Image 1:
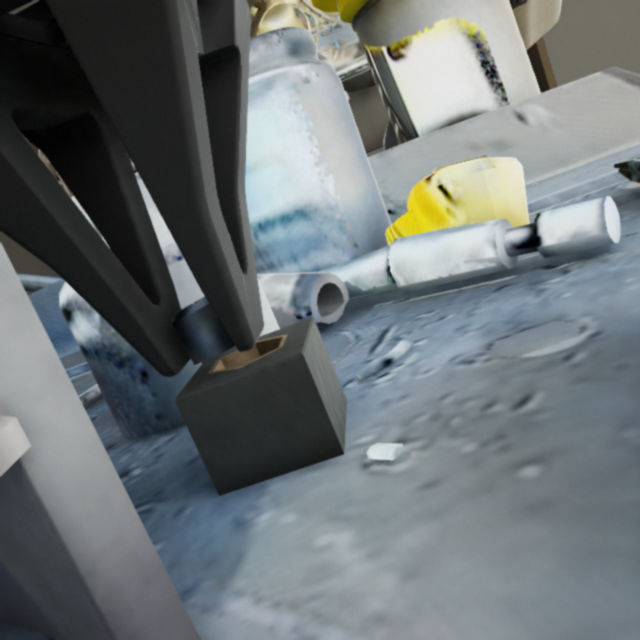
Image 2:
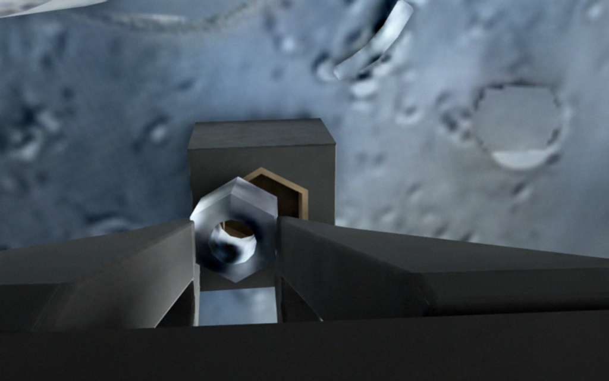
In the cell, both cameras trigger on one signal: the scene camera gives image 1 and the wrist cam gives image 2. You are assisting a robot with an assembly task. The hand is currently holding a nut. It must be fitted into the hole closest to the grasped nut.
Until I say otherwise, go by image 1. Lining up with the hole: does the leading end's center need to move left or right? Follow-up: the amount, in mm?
4 mm right
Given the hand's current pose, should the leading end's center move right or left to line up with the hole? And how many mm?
4 mm right
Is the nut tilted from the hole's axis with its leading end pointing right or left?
Right
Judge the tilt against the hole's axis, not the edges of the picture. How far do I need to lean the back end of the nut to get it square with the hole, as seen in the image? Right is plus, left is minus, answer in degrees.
5°
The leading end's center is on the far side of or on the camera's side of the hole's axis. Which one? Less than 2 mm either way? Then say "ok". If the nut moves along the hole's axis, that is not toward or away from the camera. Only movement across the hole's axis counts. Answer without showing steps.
Far side
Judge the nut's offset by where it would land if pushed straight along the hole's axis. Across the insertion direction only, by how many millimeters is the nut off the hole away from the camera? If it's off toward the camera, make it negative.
+2 mm
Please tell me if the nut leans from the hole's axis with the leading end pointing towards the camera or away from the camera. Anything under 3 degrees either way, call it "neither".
Towards
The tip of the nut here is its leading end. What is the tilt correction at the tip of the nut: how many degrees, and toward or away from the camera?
5° away from the camera
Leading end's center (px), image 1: (226, 346)
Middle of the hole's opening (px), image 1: (248, 353)
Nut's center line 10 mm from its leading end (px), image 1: (205, 308)
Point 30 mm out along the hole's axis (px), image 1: (195, 231)
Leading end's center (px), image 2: (240, 218)
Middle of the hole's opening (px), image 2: (262, 216)
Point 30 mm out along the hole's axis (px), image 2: (271, 291)
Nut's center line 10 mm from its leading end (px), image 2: (233, 237)
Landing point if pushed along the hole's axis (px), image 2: (240, 212)
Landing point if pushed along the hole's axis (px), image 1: (231, 358)
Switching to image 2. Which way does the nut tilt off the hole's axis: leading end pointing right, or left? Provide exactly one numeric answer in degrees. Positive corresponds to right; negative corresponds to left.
+6
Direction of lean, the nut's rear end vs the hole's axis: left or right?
Left
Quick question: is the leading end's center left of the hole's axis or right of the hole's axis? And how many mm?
5 mm left
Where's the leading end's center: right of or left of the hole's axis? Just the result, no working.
Left
